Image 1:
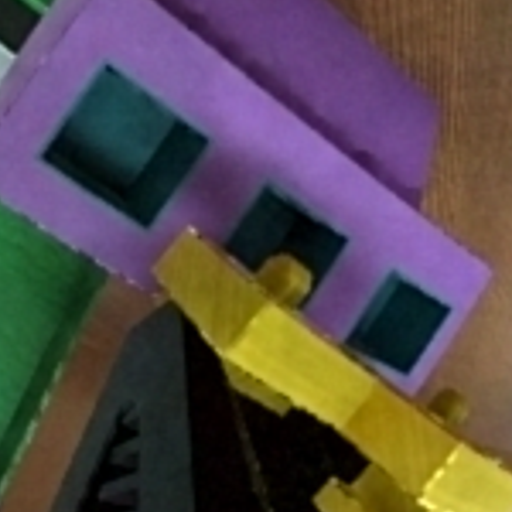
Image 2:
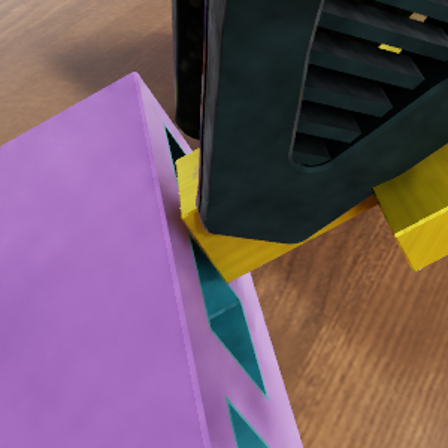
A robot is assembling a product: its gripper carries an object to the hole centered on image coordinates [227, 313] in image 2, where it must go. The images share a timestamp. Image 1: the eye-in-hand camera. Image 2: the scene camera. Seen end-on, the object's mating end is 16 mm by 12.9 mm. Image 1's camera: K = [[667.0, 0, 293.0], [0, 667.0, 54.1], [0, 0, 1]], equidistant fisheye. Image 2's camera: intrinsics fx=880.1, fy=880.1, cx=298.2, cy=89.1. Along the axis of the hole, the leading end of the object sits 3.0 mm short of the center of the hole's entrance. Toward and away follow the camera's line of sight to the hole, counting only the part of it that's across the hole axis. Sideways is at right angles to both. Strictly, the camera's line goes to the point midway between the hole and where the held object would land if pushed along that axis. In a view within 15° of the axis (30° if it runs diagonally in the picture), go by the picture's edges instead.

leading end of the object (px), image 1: [216, 298]
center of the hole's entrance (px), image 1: [282, 253]
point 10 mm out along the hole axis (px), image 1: [312, 274]
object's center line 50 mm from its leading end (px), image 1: [419, 488]
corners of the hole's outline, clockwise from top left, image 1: [268, 182], [349, 239], [296, 317], [209, 267]
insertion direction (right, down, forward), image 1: [-0.45, -0.07, 0.89]
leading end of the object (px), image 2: [199, 220]
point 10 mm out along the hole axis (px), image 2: [288, 279]
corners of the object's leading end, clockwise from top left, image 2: [174, 160], [216, 222], [226, 285], [180, 218]
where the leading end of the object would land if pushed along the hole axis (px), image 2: [181, 230]
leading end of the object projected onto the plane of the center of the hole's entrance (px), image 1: [209, 290]
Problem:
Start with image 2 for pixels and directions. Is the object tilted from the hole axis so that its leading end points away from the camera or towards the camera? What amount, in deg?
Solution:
away, 1 deg
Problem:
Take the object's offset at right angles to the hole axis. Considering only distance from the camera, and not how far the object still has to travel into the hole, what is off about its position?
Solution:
It is too close to the camera
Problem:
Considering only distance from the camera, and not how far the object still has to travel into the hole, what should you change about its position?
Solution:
Move it farther from the camera
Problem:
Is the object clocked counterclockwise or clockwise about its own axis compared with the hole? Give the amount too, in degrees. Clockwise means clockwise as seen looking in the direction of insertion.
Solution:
clockwise, 7 deg
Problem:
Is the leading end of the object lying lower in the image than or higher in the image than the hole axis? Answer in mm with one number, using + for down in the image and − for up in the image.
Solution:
-13.4
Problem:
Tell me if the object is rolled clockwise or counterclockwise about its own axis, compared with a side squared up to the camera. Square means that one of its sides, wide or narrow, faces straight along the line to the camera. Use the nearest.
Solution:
counterclockwise
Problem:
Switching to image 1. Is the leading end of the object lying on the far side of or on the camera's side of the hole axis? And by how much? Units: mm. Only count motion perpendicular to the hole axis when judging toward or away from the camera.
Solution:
camera's side, 5.5 mm
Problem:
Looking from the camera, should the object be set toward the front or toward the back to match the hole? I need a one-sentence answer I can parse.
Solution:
It should be set toward the back.
